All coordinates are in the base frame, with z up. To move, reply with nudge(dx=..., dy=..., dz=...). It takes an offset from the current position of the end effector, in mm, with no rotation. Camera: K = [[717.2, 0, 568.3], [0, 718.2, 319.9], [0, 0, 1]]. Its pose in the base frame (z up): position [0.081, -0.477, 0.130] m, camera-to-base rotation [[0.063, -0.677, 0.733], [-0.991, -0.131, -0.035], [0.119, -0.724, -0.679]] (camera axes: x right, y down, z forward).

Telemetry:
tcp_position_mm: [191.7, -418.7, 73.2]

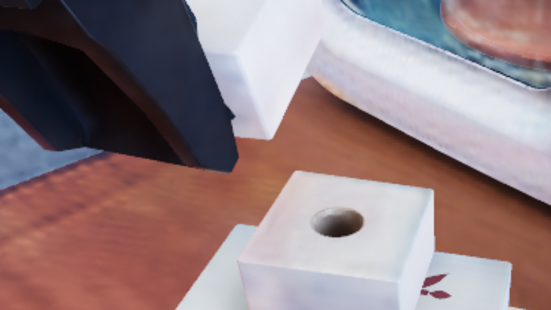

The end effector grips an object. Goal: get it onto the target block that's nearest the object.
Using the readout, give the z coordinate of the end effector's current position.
73.2
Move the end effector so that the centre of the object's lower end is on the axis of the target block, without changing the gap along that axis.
nudge(dx=-0.3, dy=-18.7, dz=0.0)
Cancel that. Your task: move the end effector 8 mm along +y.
nudge(dx=0.0, dy=8.0, dz=0.0)
